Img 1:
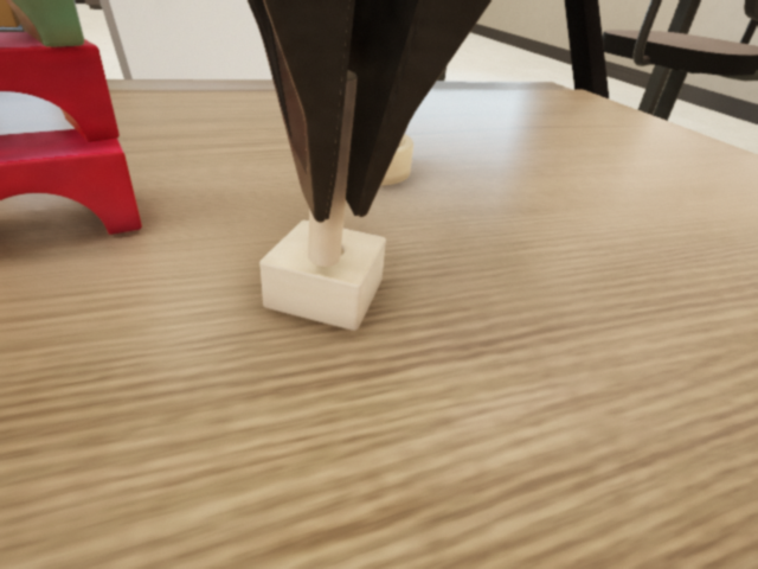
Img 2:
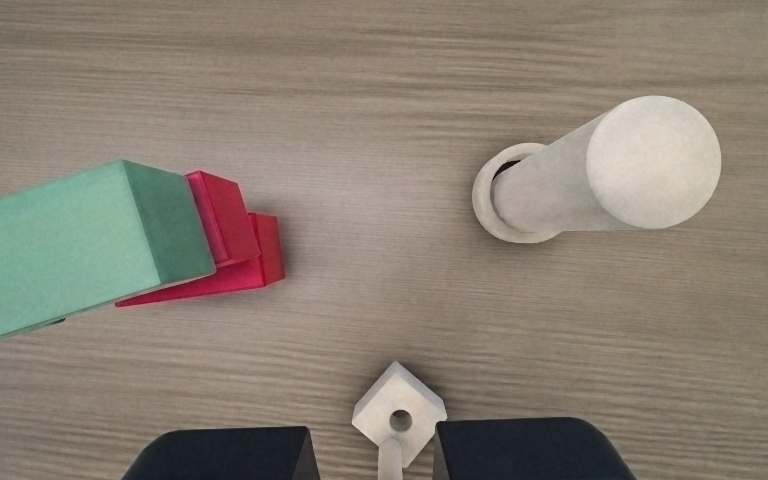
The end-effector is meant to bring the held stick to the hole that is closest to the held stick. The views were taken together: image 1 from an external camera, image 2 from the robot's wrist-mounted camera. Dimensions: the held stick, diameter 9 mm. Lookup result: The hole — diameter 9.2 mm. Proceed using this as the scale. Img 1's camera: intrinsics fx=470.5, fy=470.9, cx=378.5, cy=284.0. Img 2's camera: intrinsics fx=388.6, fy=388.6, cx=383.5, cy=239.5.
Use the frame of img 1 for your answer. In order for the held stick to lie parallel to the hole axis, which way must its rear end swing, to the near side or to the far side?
Far side

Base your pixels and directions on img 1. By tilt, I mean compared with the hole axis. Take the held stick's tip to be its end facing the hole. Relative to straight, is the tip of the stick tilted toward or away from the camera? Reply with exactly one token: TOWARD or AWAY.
AWAY

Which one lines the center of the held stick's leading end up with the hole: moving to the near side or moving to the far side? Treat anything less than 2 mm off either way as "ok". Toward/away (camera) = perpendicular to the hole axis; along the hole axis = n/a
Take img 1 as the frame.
Far side

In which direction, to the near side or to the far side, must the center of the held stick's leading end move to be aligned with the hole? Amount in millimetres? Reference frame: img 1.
Far side, 10.4 mm

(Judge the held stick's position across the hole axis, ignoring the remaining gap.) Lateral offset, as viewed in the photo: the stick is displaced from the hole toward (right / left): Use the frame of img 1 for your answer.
Left

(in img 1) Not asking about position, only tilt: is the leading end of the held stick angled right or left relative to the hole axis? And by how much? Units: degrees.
Left, 3°

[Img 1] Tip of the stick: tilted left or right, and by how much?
Left by 3°

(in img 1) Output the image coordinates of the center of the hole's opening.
(328, 248)

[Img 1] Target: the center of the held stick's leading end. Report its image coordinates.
(324, 257)

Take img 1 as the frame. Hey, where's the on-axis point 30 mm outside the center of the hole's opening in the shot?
(330, 150)

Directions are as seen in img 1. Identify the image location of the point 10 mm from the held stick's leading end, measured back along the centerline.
(326, 227)

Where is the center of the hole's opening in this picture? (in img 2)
(400, 421)

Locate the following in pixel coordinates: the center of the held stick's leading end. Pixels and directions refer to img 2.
(389, 448)

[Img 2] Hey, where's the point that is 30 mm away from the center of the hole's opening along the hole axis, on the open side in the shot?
(402, 463)

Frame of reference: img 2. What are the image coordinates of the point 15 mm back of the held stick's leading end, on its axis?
(390, 473)

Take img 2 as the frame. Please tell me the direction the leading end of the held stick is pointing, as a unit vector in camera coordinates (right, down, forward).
[0.01, -0.10, 0.99]

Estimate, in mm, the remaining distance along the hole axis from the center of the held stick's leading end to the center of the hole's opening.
3.2 mm

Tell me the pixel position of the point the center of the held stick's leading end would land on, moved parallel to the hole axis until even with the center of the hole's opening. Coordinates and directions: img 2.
(389, 443)

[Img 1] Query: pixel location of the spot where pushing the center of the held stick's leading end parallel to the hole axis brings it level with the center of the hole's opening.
(323, 267)

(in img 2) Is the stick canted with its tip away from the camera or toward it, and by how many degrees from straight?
Tip toward the camera, 5°

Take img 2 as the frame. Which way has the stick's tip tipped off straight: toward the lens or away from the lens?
Toward the lens, by 5°.

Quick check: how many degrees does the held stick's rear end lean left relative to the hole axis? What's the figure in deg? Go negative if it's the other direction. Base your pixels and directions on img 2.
-1
